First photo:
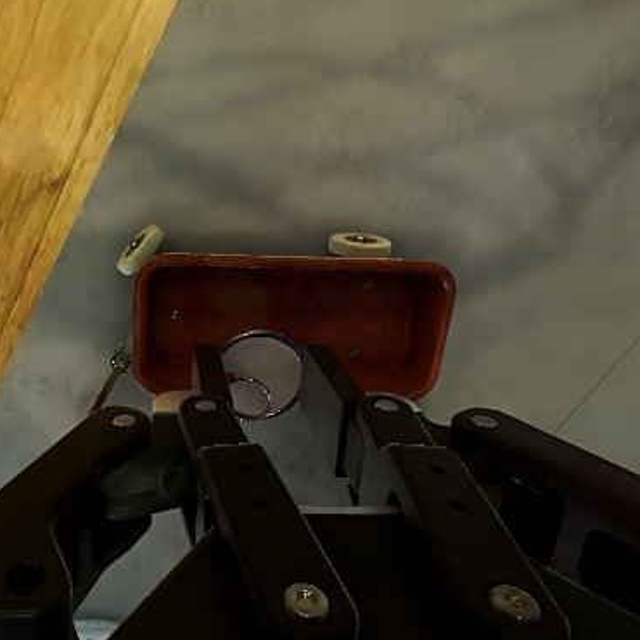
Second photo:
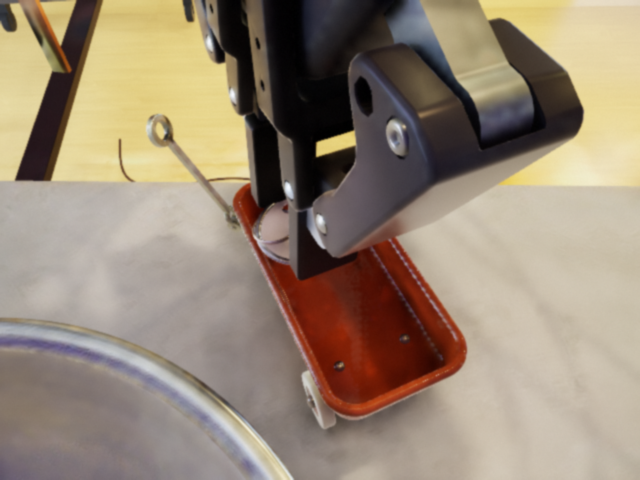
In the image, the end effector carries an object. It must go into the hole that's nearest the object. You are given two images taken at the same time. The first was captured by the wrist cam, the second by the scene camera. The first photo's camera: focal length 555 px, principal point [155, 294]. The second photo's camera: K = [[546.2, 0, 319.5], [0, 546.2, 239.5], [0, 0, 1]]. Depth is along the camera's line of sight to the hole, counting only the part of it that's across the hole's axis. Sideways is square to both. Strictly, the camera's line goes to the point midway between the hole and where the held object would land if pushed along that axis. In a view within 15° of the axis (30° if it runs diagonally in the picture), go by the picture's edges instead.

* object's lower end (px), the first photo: [254, 374]
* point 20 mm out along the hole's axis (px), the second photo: [340, 229]
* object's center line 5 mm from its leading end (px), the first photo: [256, 383]
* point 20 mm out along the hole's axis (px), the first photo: [306, 362]
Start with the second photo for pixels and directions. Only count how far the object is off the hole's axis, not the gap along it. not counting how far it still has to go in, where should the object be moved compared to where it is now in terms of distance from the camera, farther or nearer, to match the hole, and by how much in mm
nearer, 8 mm
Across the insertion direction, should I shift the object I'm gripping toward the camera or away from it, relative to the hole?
I should shift it toward the camera.
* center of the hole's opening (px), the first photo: [290, 333]
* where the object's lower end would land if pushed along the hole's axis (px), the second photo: [300, 247]
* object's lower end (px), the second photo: [299, 228]
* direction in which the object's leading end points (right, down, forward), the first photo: [0.00, -0.38, 0.93]
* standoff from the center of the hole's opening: 1.1 cm
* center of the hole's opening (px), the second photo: [338, 264]
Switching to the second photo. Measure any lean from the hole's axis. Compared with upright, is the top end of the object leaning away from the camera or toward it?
toward
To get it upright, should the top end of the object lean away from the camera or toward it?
away
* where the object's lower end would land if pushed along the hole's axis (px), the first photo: [248, 358]
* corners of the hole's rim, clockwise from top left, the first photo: [143, 263], [453, 272], [426, 398], [140, 390]
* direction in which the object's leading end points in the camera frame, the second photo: [0.04, 0.57, 0.82]
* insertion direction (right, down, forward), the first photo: [0.01, -0.34, 0.94]
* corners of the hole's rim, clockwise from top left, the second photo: [234, 192], [336, 158], [469, 355], [341, 413]
